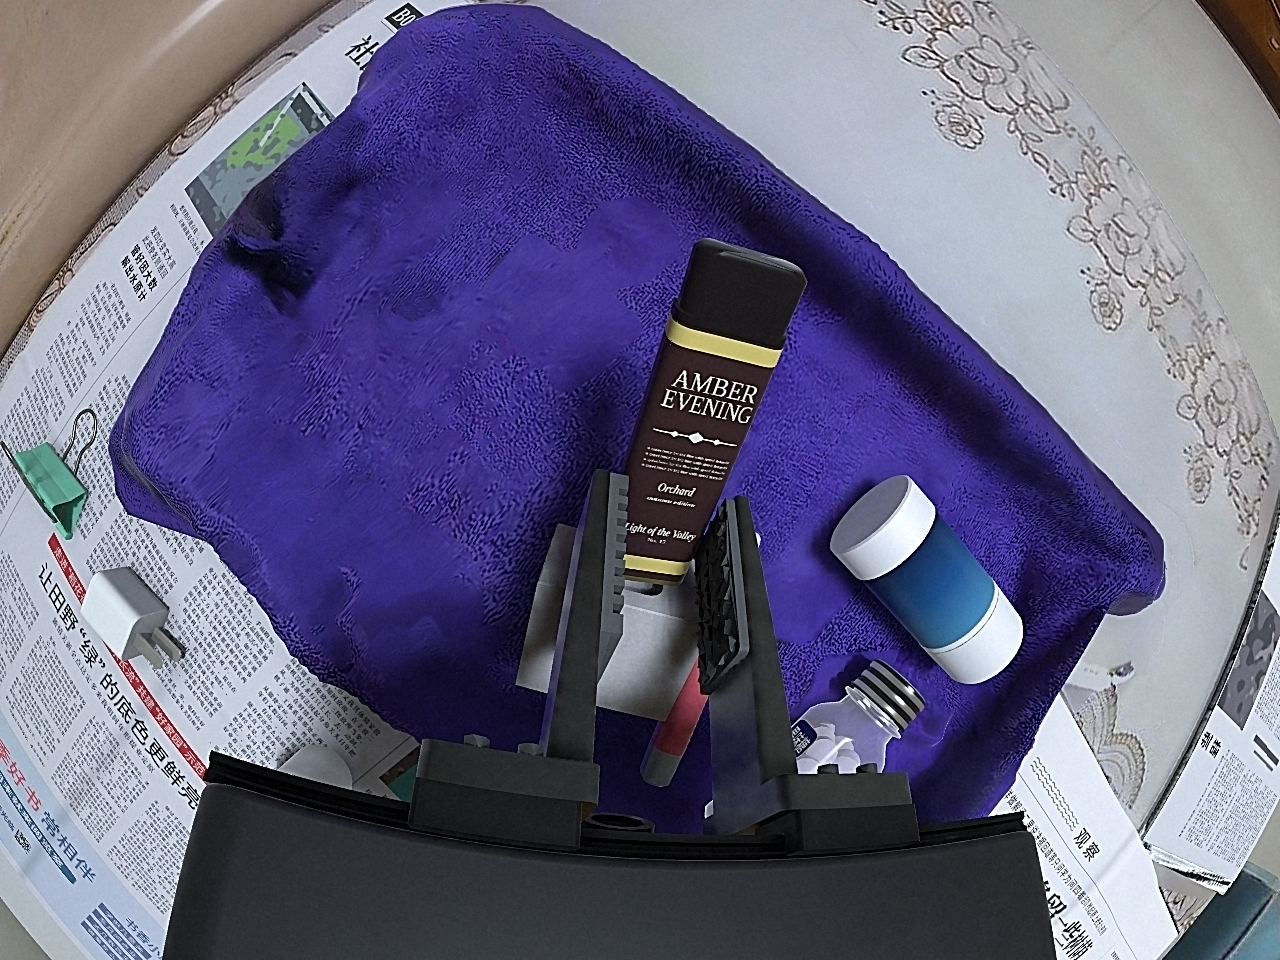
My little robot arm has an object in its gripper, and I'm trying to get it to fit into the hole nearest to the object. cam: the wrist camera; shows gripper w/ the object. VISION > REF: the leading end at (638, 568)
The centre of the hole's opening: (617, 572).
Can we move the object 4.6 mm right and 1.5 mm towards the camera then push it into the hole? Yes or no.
No. That move goes the wrong way. Swing the object's tail end 5 degrees away from the camera, pivoting on its leading end. Twist it 10 degrees clockwise, as seen from its tail end. Shift the object 4.6 mm left and 1.5 mm towards the camera. Then guide it straight in.
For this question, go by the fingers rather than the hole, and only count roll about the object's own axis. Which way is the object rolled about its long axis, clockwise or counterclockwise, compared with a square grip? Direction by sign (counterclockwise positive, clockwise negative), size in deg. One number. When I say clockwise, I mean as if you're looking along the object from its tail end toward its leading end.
+2
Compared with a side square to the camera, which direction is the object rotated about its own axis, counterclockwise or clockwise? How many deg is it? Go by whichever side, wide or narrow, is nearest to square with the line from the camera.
counterclockwise, 18 degrees
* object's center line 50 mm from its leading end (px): (701, 398)
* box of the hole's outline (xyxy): [570, 550, 663, 595]
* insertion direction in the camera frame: [-0.26, 0.83, 0.49]
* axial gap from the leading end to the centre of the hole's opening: 2.1 mm
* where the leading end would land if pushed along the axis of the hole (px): (636, 574)
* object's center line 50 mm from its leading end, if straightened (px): (700, 389)
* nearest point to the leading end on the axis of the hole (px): (619, 566)
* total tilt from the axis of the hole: 5 degrees
